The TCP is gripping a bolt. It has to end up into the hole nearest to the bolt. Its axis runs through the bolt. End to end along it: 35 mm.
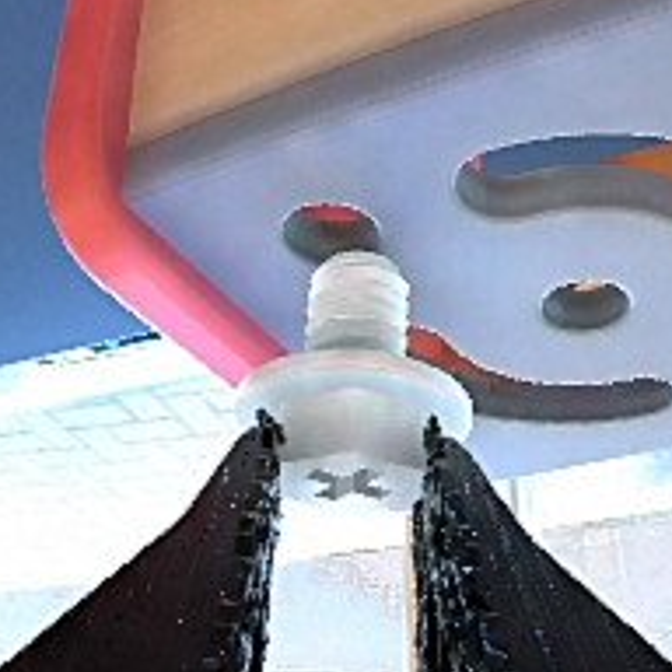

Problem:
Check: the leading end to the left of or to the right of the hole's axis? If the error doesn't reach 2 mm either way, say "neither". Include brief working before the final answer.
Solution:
Leading end at x=356, y=275, hole at x=330, y=236
Gap along the axis ≈ 6.8 mm
Pushed straight in, it lands at x=358, y=240
Its miss has a component of 28.7 px to the right
Scale that way ≈ 6.31 px/mm
Offset = 28.7 / 6.31 = 4.5 mm
=> right
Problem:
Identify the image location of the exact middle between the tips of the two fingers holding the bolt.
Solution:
x=350, y=456
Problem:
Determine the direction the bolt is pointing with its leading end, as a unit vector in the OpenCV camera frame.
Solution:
[0.01, -0.86, 0.51]
